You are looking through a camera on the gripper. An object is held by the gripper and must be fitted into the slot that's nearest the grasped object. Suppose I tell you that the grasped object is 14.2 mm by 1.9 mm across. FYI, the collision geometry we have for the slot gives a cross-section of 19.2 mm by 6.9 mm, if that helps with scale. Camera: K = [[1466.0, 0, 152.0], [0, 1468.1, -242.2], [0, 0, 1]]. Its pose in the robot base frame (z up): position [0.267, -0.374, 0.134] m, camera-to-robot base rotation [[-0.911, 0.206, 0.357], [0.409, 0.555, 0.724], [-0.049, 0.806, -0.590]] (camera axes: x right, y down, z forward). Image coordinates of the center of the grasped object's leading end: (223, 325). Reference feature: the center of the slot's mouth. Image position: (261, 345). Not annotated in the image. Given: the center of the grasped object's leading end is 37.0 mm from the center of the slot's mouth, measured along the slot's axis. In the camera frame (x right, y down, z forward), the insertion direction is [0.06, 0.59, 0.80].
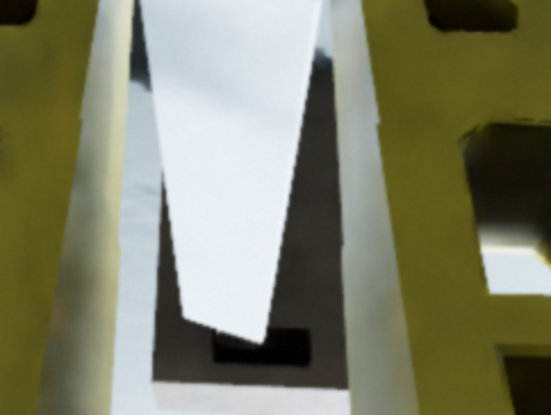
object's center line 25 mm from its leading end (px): (224, 299)
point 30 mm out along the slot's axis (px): (260, 299)
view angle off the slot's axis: 15°
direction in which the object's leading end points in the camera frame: [0.04, 0.49, 0.87]
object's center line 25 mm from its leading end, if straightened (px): (219, 279)
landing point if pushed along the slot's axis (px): (228, 379)
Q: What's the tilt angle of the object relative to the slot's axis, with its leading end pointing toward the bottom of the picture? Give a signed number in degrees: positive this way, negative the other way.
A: -7
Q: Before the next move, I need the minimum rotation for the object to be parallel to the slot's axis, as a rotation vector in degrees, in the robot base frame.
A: [6, -2, 2]
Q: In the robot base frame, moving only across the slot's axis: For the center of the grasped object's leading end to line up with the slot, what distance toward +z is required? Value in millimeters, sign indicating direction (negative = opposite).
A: -6.4
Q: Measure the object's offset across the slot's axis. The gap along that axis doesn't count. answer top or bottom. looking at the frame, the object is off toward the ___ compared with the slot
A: bottom
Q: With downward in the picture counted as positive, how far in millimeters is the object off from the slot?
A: +6.1 mm
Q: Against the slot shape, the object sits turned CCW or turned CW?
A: CW
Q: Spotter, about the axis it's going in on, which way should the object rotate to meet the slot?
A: Counterclockwise
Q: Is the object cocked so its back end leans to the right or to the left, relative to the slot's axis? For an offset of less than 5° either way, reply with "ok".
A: ok
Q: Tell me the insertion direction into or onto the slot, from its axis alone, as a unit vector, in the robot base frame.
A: [0.35, 0.94, 0.00]
